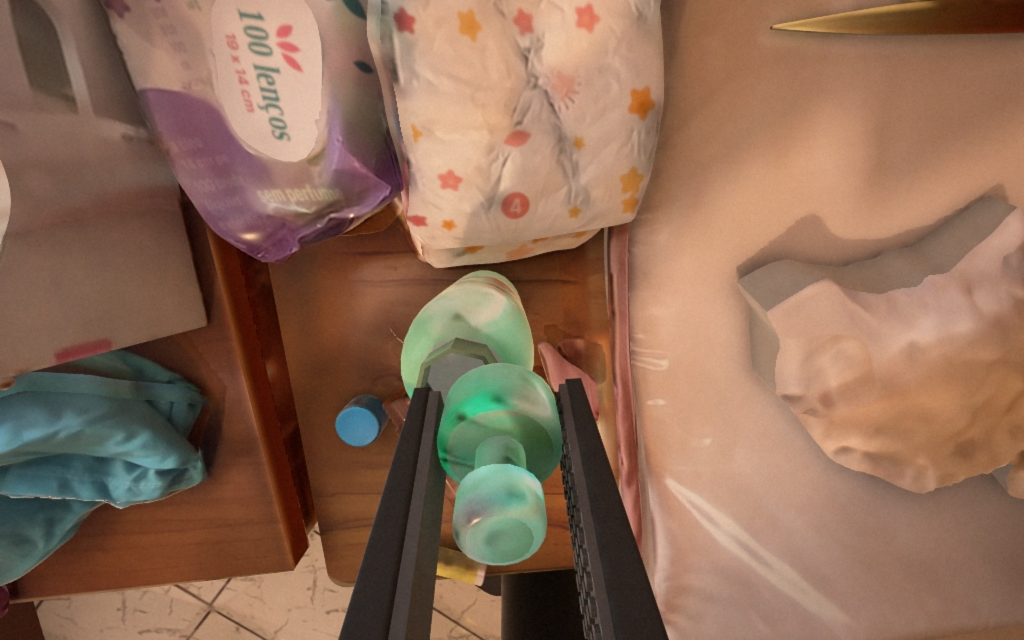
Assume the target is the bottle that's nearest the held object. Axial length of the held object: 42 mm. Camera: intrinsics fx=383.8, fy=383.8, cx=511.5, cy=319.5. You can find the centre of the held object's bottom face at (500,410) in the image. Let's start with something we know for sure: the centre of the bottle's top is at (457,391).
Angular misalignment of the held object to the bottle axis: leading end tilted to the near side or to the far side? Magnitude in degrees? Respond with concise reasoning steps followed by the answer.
If it were straight, the held object would be seen about 24° from end-on
It's seen about 37° from end-on
Its tail end leans 37 - 24 = 13° to the far side, so its leading end points to the near side
=> Near side, 13°

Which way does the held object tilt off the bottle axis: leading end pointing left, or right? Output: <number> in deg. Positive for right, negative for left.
-3

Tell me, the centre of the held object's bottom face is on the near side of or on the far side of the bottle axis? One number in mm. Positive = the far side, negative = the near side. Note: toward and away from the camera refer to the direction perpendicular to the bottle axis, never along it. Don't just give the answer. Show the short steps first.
Leading end at (500,410), bottle at (457,391)
Gap along the axis ≈ 5.9 mm
Pushed straight on, it lands at (500,403)
Its miss has a component of 5.0 px to the far side
Scale that way ≈ 3.01 px/mm
Offset = 5.0 / 3.01 = 1.7 mm
=> 1.7
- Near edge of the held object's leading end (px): (511,362)
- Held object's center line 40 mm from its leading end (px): (499,530)
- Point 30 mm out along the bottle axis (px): (442,437)
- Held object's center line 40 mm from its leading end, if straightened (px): (498,495)
